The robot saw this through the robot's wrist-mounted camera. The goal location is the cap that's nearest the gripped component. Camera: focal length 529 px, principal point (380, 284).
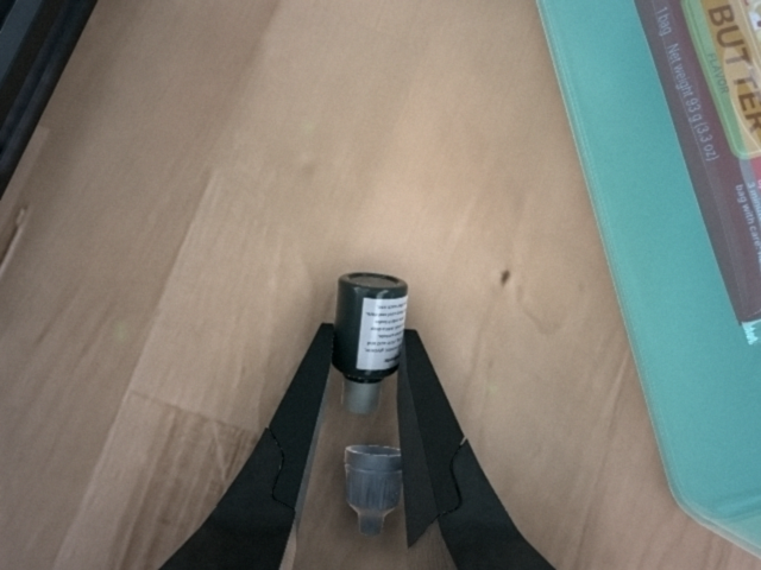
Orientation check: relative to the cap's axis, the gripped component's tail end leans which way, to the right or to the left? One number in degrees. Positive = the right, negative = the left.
2

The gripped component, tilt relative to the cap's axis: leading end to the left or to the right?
Left

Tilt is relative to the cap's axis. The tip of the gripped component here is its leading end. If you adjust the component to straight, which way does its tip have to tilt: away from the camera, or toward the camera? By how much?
Toward the camera, 22 degrees

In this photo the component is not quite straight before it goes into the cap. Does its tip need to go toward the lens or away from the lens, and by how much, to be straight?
Toward the lens, 22°
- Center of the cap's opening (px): (376, 450)
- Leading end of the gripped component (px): (360, 404)
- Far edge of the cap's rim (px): (376, 446)
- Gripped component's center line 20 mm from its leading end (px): (367, 336)
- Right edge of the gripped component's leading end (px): (379, 406)
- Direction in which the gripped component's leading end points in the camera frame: [-0.10, 0.96, 0.24]
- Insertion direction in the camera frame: [-0.08, 0.99, -0.15]
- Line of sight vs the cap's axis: 81 degrees

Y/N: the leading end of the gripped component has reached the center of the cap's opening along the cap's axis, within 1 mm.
No
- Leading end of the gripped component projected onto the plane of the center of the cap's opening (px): (356, 448)
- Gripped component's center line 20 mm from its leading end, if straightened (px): (366, 332)
